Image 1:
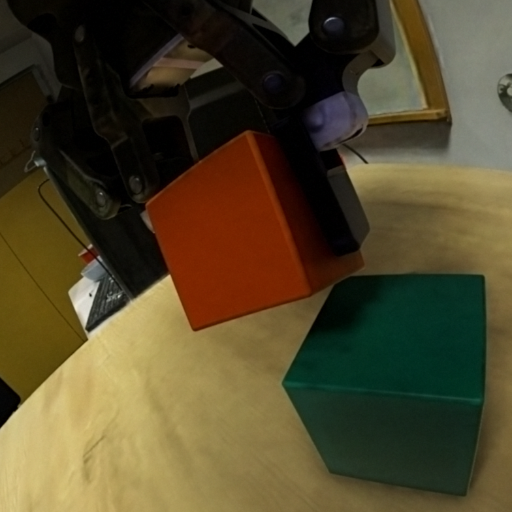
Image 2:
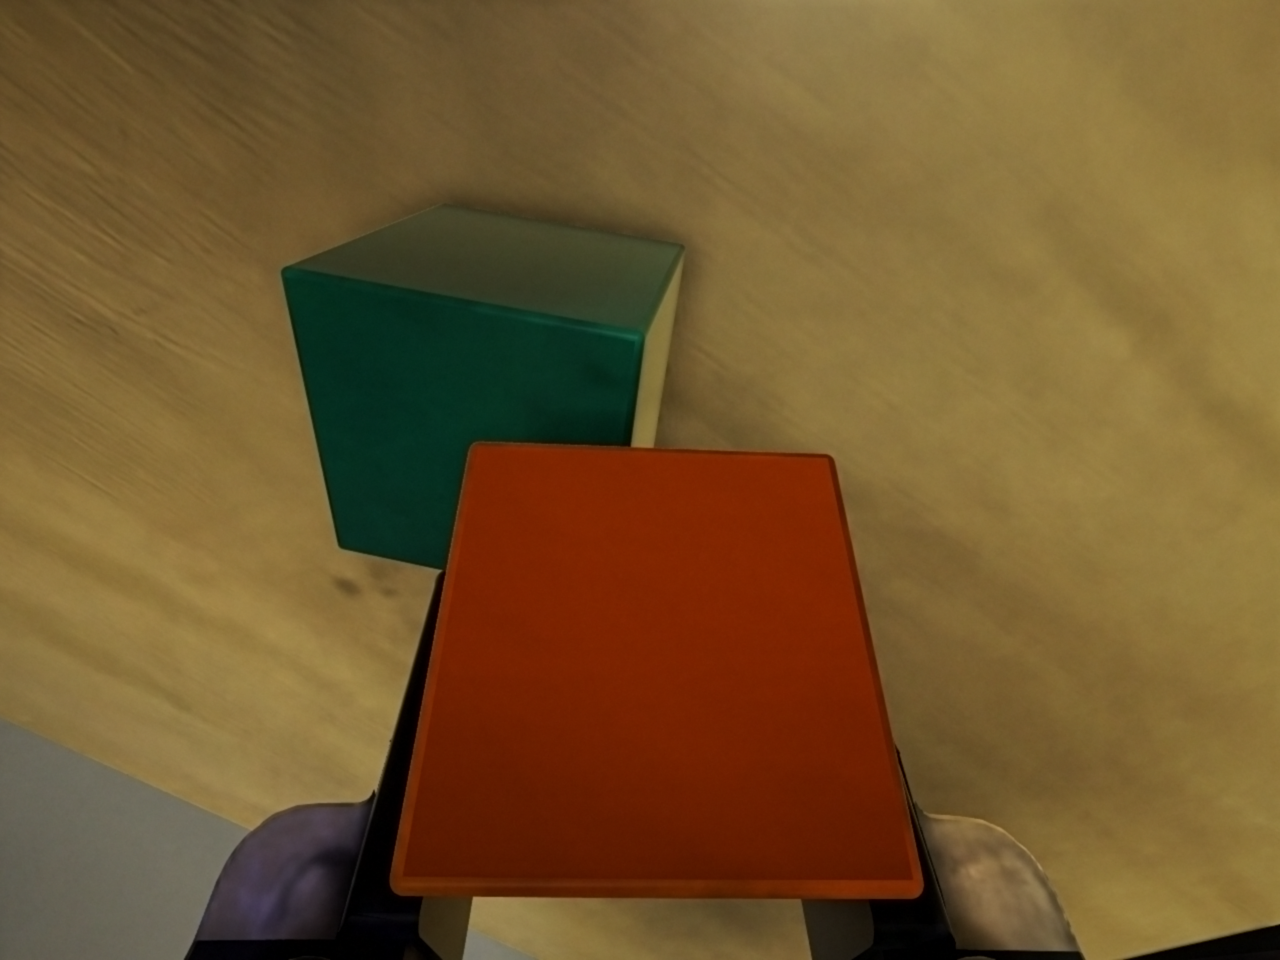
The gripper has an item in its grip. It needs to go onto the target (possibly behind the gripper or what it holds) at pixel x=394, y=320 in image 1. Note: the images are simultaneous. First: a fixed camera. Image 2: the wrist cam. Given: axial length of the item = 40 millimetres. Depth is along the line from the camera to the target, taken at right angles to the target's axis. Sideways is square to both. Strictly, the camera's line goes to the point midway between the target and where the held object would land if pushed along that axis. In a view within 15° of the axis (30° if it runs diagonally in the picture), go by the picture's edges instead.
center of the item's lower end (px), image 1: [283, 296]
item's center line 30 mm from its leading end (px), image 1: [247, 199]
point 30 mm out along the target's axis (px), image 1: [371, 217]
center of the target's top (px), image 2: [463, 461]
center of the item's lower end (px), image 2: [644, 531]
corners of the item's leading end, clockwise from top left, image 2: [467, 436], [836, 449], [758, 592], [513, 586]
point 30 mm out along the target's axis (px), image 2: [356, 600]
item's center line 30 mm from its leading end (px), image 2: [643, 782]
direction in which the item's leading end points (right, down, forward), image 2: [0.01, -0.84, 0.55]
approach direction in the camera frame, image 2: [0.16, -0.54, 0.82]
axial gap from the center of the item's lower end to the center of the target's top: 11 mm
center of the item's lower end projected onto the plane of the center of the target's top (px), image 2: [655, 485]
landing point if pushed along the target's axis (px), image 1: [296, 325]
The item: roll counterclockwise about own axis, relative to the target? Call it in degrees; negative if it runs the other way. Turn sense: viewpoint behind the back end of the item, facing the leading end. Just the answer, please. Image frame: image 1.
+2
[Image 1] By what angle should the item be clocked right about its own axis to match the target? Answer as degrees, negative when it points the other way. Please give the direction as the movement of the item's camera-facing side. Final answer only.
-2
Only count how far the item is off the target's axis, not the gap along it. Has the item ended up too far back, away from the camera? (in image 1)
Yes
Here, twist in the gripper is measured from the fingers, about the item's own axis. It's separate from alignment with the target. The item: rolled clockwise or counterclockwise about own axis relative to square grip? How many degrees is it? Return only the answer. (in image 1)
0°
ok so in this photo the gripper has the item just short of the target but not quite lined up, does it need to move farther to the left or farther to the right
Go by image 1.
farther to the right
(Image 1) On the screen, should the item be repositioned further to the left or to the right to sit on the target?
It should be repositioned further to the right.
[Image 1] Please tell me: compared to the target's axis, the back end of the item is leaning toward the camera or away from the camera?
away
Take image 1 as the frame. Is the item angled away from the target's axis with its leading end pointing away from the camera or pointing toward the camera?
toward
